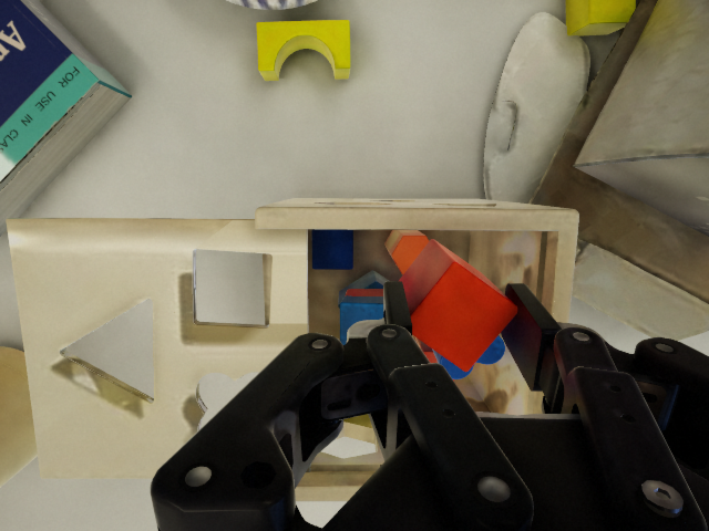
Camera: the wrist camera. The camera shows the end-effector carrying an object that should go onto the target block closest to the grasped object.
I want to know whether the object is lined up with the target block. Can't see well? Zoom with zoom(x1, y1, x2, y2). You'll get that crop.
zoom(350, 180, 510, 340)
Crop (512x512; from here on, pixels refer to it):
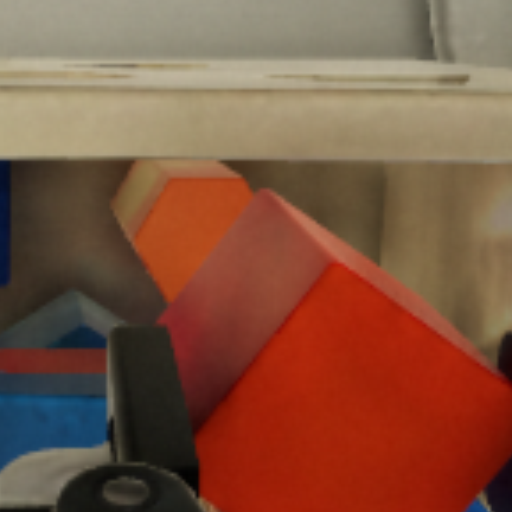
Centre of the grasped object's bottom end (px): [279, 320]
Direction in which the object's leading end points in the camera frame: [0.03, -0.19, 0.98]
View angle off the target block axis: 12°
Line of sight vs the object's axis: 15°
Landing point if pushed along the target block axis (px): [210, 247]
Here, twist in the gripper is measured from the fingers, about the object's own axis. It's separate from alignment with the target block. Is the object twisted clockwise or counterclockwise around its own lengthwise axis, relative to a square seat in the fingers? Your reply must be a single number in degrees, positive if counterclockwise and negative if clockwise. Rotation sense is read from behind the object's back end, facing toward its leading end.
-35
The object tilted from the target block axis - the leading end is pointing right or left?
Right
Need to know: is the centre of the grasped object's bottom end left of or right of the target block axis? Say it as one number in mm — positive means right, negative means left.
0.9
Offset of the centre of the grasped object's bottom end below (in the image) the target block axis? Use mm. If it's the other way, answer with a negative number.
1.2
